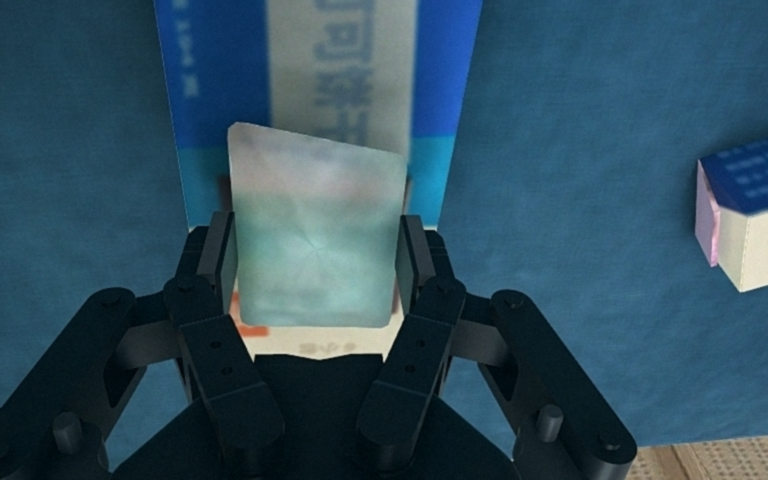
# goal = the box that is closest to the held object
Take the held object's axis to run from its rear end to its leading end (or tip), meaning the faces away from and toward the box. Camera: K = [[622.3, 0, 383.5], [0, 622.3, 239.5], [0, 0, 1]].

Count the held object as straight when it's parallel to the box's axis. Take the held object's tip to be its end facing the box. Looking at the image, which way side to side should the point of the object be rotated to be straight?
Left
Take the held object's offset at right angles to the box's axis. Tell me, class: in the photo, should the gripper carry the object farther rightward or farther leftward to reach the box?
It should carry it farther rightward.
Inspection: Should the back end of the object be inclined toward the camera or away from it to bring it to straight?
The back end should be inclined 5° away from the camera.
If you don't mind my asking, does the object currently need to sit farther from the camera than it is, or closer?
closer
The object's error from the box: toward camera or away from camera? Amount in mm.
Away from camera, 0.7 mm.
